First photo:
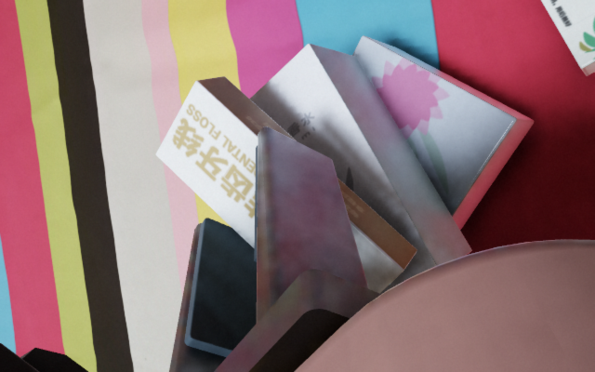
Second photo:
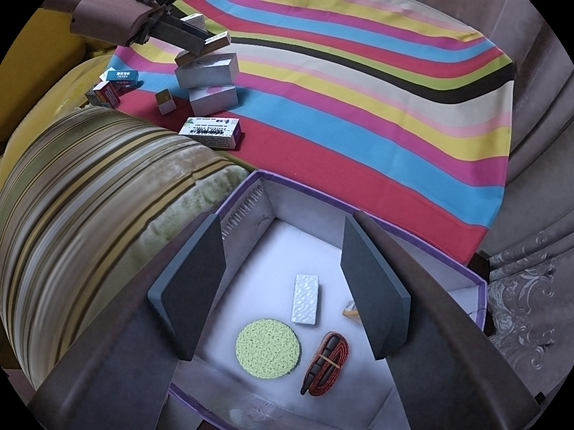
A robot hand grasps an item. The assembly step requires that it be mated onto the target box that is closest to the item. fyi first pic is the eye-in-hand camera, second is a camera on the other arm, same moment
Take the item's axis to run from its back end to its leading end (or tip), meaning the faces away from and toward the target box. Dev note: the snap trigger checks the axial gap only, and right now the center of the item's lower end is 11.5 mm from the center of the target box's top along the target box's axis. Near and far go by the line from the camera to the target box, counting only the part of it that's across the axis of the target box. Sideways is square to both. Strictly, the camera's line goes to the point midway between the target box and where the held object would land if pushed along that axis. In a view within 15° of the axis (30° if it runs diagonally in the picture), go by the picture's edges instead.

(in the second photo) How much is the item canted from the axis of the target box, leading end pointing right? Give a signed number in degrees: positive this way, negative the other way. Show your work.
Leading end at (204, 52)
10 mm back along its center line: (202, 46)
If it were straight, that would be at (203, 46)
The difference has a component of 1.6 px left
At about 0.72 px/mm, that's 1.6 / 0.72 = 2.2 mm
Its back end leans asin(2.2 / 10) = 13° that way, so its leading end points right
=> 13
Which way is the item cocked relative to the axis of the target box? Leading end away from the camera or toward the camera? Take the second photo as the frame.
Toward
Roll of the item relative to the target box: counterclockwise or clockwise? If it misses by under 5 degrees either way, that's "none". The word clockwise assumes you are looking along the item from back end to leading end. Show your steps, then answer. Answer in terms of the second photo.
Across its leading end, its midline runs from (181, 63) to (230, 41)
Matched to the target box, that would run from (183, 61) to (229, 44)
So it's rolled about 14° counterclockwise
=> Counterclockwise
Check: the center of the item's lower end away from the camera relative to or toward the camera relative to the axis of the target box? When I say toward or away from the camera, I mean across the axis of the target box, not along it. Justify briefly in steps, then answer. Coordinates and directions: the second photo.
The second photo: leading end at (204, 52), target box at (204, 60)
The first photo: leading end at (291, 193), target box at (322, 183)
Let g be the gap along the axis, d the offset away from the second photo's camera, and s the offset to the right in the second photo
s ≈ 2.8 mm
In the second photo it looks 12.3 mm out along the axis: 0.93 g + 0.38 d = 12.3
In the first photo it looks 1.5 mm across the axis (down is positive): 0.76 d - 0.65 s = 1.5
Solving: g = 11.4 mm, d = 4.4 mm
=> Away
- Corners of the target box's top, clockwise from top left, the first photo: (229, 115), (309, 40), (442, 272), (336, 324)
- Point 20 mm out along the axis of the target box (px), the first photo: (287, 188)
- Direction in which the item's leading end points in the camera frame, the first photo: [0.44, -0.28, 0.85]
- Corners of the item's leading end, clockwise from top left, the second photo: (183, 60), (231, 39), (230, 44), (178, 67)
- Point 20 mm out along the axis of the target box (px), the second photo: (202, 48)
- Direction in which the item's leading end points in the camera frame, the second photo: [0.23, 0.43, 0.87]
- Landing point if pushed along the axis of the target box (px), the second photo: (206, 59)
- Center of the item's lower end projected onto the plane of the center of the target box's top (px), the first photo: (311, 189)
